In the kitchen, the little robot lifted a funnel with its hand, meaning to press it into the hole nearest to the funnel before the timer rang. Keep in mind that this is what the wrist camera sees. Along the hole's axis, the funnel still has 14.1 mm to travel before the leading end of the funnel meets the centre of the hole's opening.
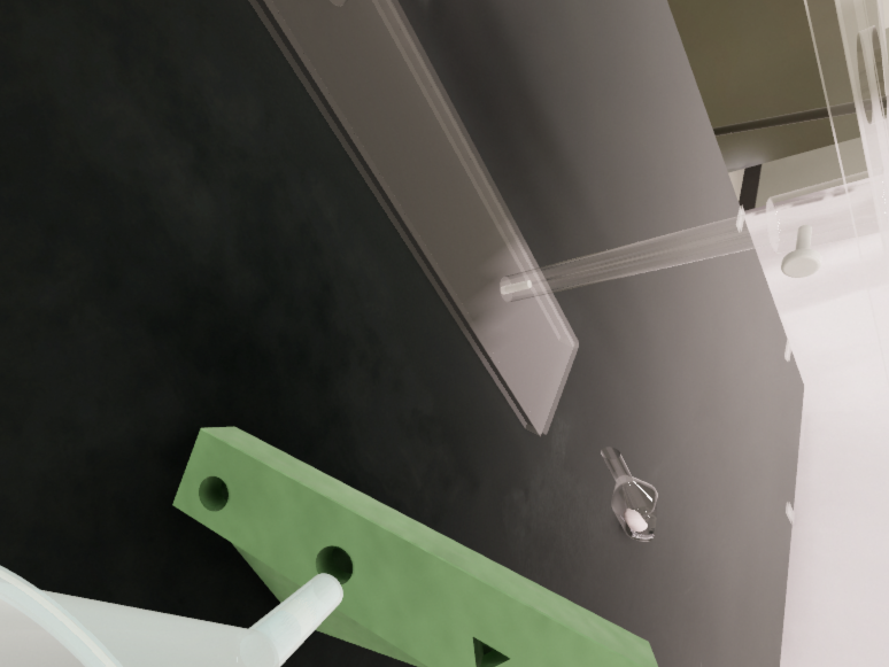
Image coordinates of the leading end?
[326, 590]
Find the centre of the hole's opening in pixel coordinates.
[333, 565]
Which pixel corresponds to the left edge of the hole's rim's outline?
[315, 563]
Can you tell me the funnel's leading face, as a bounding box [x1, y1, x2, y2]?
[310, 573, 343, 607]
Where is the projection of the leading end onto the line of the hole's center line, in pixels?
[316, 577]
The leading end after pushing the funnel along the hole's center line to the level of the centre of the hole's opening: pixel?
[343, 578]
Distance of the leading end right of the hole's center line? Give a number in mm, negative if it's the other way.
3.0
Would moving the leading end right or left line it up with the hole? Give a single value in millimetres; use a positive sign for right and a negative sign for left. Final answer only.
-3.0
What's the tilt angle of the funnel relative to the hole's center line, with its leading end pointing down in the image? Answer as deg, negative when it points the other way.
-5
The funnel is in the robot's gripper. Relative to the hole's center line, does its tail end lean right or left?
left
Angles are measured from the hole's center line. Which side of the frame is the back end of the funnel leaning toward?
Left
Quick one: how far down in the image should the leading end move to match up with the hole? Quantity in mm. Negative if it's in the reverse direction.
-3.5
